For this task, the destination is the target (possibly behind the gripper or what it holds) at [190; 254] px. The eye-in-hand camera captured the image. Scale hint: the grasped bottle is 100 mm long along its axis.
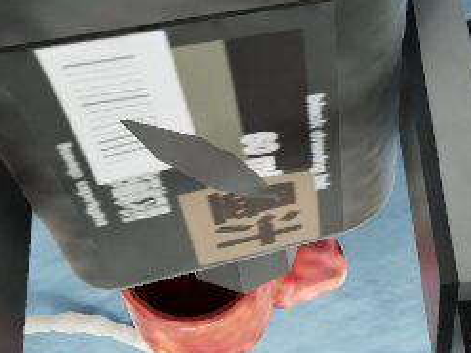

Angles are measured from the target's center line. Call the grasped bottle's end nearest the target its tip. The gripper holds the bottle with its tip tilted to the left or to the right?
The tip is tilted to the right.
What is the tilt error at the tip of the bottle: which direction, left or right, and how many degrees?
Right, 2°
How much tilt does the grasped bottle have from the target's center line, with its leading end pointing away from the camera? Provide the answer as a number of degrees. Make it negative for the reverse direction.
+3
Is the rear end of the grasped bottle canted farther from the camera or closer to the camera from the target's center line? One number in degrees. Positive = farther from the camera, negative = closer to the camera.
-3
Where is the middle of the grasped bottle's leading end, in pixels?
(241, 233)
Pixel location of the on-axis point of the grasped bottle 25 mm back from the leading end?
(225, 168)
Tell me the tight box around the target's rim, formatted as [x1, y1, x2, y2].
[126, 196, 256, 317]
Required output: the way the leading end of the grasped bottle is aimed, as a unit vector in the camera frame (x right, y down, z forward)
[0.10, 0.46, 0.88]
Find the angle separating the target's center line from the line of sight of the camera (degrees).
24
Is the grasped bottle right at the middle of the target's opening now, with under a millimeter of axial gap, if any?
no
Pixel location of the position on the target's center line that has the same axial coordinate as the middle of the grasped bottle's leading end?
(186, 242)
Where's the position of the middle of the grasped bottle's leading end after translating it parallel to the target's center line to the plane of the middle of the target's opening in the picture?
(243, 246)
